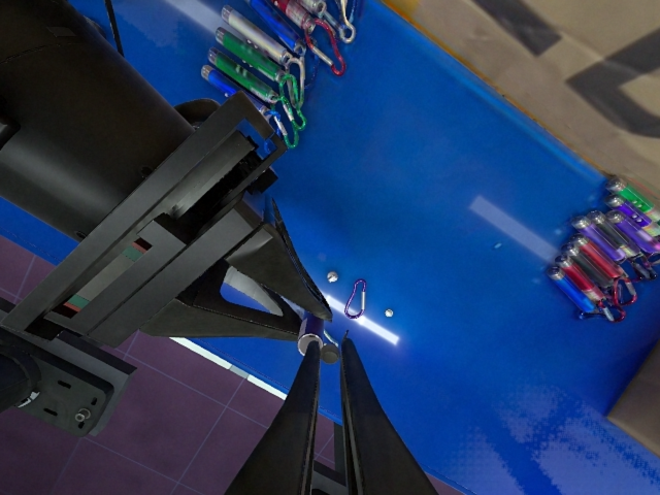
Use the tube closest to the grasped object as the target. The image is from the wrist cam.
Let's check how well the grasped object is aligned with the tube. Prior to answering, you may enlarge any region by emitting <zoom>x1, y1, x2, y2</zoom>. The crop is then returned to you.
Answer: <zoom>270, 290, 380, 400</zoom>
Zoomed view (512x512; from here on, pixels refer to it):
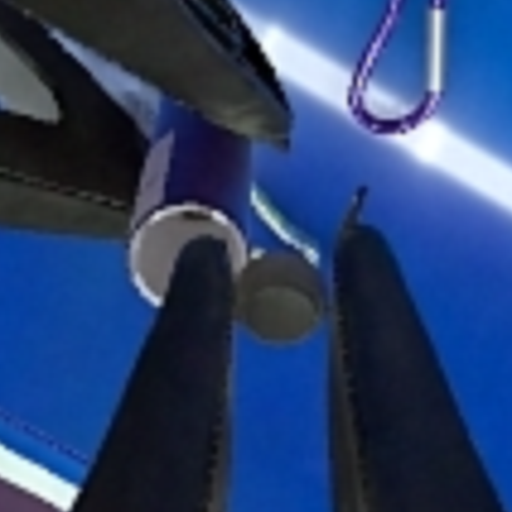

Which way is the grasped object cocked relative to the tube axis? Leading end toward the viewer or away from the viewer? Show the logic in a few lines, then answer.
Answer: Leading end at (280, 286)
10 mm back along its center line: (279, 372)
If it were straight, that would be at (281, 357)
The difference has a component of 16.4 px away from the viewer
At about 10.46 px/mm, that's 16.4 / 10.46 = 1.6 mm
Its rear end leans asin(1.6 / 10) = 9° that way, so its leading end points toward the viewer
Answer: Toward

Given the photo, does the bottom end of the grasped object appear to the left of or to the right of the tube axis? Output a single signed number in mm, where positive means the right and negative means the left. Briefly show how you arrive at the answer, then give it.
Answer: Leading end at (280, 286), tube at (188, 258)
Gap along the axis ≈ 8.3 mm
Pushed straight in, it lands at (280, 237)
Its miss has a component of 90.2 px to the right
Scale that way ≈ 9.73 px/mm
Offset = 90.2 / 9.73 = 9.3 mm
Answer: +9.3

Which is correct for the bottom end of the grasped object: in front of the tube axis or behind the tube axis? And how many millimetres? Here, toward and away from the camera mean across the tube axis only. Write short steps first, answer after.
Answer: Leading end at (280, 286), tube at (188, 258)
Gap along the axis ≈ 8.3 mm
Pushed straight in, it lands at (280, 237)
Its miss has a component of 26.5 px toward the viewer
Scale that way ≈ 8.88 px/mm
Offset = 26.5 / 8.88 = 3.0 mm
Answer: In front, 3.0 mm

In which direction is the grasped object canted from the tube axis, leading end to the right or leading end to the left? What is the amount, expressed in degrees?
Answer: 0°

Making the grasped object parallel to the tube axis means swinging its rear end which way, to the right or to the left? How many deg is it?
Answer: 0°
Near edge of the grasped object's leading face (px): (283, 248)
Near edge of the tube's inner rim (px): (191, 210)
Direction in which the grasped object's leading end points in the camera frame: [0.01, -0.31, 0.95]
